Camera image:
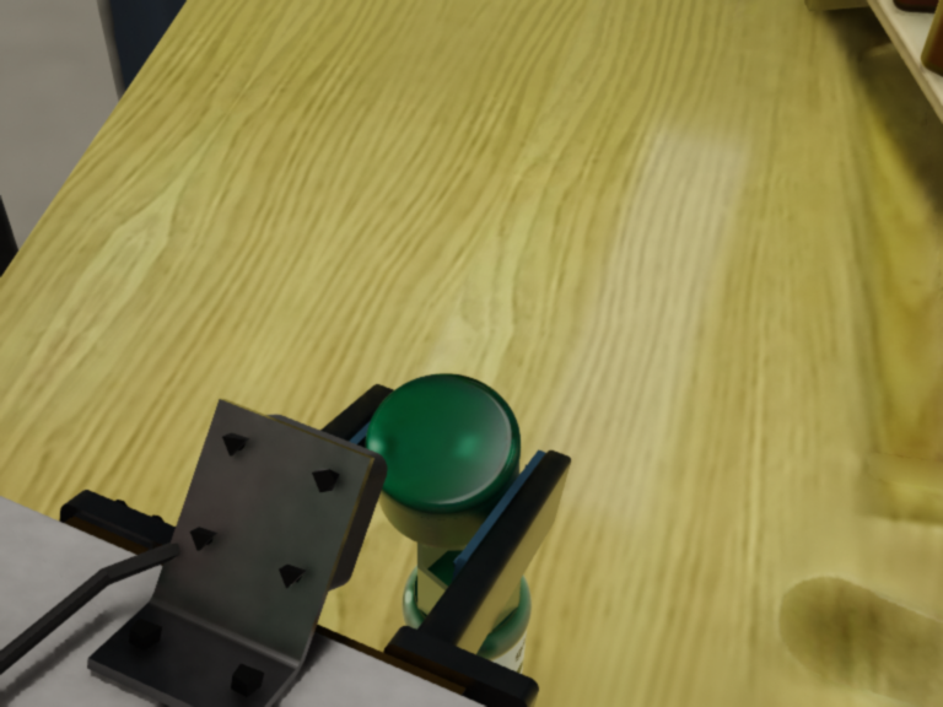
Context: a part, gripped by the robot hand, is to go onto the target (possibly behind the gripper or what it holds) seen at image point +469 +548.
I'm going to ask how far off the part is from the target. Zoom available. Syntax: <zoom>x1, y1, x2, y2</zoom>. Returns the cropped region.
<zoom>290, 340, 600, 650</zoom>
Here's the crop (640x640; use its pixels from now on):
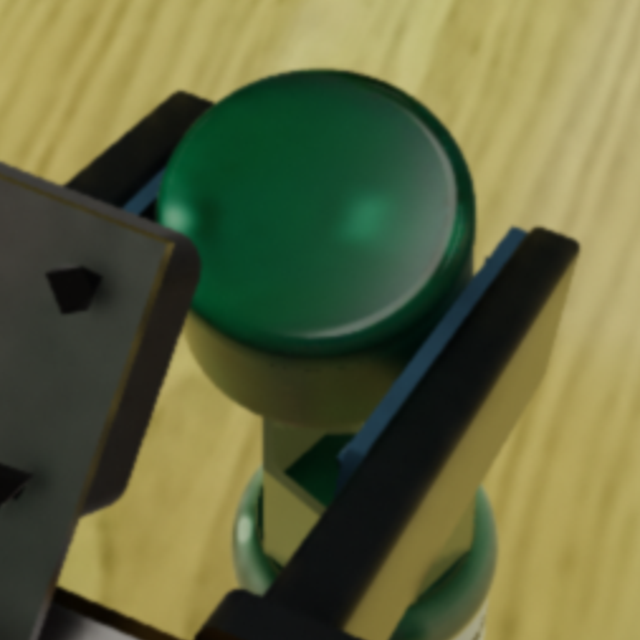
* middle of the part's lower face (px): [325, 291]
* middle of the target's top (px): [370, 428]
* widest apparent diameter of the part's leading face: 296 px
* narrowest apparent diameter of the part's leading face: 269 px
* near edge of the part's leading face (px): [323, 430]
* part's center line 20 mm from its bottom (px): [316, 216]
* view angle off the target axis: 32.9°
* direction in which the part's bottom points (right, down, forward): [0.04, 0.50, 0.87]
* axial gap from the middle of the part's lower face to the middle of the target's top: 33 mm
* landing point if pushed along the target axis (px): [323, 445]
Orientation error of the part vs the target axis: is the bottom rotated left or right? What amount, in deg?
right, 3.3°
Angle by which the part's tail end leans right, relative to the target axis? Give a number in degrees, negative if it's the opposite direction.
-3.3
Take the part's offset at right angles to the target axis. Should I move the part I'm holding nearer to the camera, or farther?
I should move it farther.
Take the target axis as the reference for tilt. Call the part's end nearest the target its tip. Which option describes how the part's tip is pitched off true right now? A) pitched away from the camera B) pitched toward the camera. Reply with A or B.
A
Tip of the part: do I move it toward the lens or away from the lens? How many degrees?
Toward the lens, 11.4°
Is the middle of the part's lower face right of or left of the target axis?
left
